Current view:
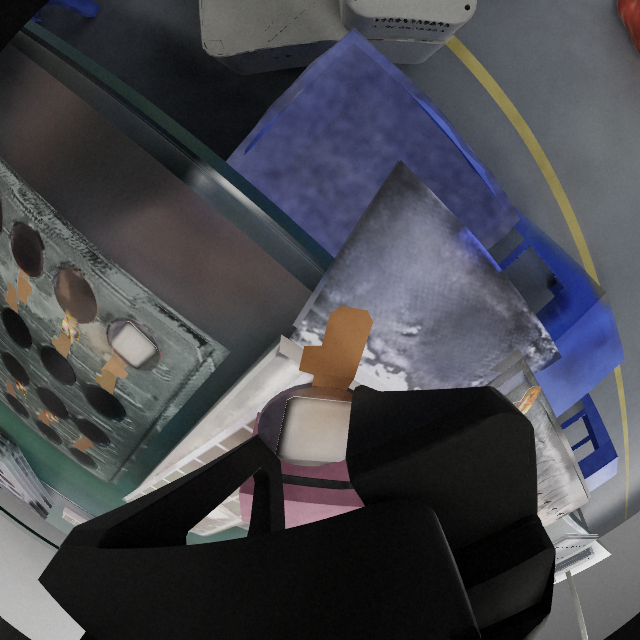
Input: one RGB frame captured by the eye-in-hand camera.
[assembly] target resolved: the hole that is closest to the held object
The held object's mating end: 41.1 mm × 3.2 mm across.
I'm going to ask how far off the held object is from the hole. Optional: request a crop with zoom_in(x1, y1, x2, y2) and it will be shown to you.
zoom_in(90, 270, 430, 610)
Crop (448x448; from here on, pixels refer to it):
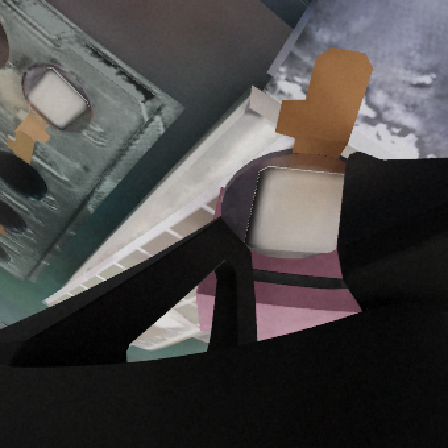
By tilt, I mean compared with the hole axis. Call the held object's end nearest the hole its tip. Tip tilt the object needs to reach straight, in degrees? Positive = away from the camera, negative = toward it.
+5°
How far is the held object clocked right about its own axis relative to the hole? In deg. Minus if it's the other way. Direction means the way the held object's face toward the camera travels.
7
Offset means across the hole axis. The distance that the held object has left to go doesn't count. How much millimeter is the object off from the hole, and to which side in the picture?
1.5 mm to the left
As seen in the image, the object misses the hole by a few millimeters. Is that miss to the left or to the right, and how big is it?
To the left, 1.5 mm
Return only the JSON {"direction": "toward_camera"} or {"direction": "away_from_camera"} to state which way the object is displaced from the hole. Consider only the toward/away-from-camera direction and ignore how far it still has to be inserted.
{"direction": "toward_camera"}
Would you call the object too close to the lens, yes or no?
Yes
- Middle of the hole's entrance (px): x=284, y=278
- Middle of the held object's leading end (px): x=285, y=255
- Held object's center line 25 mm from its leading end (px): x=300, y=201
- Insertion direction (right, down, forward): [-0.15, 0.84, 0.52]
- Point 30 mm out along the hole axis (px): x=296, y=234
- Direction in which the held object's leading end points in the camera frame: [-0.19, 0.87, 0.45]
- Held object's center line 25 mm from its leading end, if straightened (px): x=297, y=206
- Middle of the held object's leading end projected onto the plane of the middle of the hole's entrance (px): x=276, y=293
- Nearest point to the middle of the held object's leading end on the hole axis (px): x=294, y=239
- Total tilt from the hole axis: 5°
